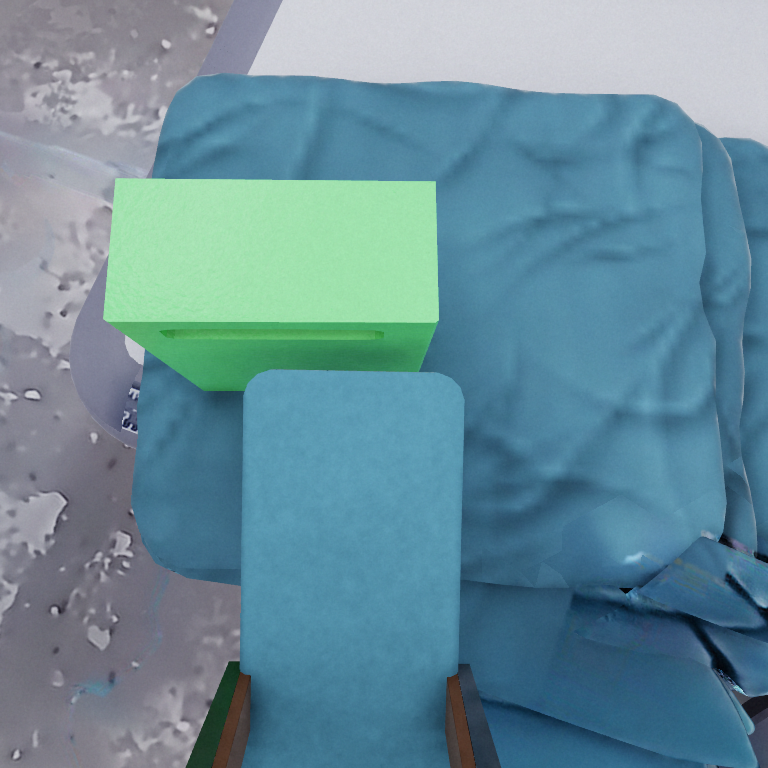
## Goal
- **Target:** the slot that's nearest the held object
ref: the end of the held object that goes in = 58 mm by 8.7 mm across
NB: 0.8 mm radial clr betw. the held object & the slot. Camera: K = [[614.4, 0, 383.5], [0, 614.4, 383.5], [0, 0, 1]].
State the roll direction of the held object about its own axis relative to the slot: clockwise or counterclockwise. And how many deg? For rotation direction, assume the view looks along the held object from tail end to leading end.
0 deg
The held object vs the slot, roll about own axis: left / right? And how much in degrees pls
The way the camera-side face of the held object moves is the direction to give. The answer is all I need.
0 deg
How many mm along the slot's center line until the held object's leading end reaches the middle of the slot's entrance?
10.4 mm
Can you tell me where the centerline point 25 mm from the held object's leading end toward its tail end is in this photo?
(353, 464)
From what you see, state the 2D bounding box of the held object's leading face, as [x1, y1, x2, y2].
[257, 368, 452, 373]
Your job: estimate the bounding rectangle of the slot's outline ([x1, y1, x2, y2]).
[159, 329, 384, 339]
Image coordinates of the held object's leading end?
(355, 370)
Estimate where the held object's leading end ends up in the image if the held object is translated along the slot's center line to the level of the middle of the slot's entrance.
(355, 333)
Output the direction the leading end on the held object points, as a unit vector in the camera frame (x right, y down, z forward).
[0.02, -1.00, -0.04]
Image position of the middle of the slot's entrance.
(273, 334)
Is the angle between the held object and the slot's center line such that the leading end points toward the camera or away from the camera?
Toward
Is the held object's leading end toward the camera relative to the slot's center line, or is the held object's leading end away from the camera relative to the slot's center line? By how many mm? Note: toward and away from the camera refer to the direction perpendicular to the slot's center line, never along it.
3.5 mm toward
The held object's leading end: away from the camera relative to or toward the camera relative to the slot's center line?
Toward
